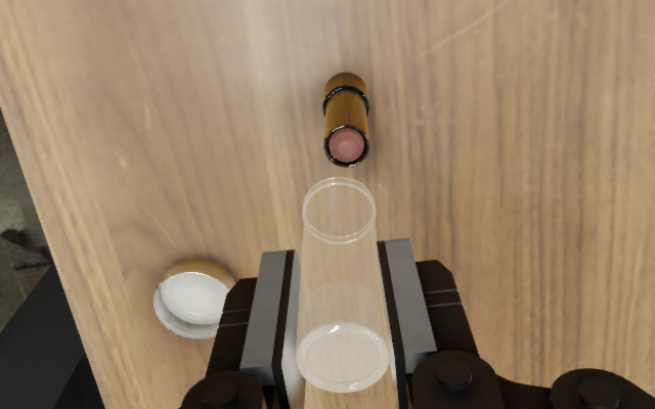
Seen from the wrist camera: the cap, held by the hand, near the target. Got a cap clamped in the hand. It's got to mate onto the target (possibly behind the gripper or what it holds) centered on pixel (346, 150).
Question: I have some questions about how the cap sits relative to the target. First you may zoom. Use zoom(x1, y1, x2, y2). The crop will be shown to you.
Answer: zoom(180, 80, 450, 350)
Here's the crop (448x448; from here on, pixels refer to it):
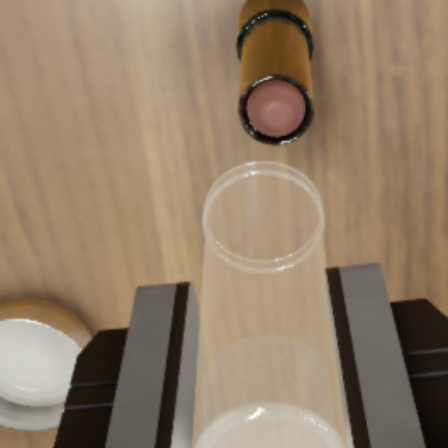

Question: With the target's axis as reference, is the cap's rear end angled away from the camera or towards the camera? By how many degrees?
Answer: away, 5°

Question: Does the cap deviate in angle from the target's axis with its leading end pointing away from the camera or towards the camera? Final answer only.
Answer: towards

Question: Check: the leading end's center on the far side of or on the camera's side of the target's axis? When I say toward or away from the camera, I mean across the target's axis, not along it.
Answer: camera's side
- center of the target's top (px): (276, 117)
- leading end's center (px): (263, 212)
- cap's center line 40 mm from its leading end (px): (267, 389)
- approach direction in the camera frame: [0.02, -0.46, 0.89]
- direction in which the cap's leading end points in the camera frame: [0.00, -0.52, 0.85]
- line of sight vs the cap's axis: 32°
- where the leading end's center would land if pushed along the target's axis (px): (264, 96)
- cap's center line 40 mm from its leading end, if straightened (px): (261, 368)
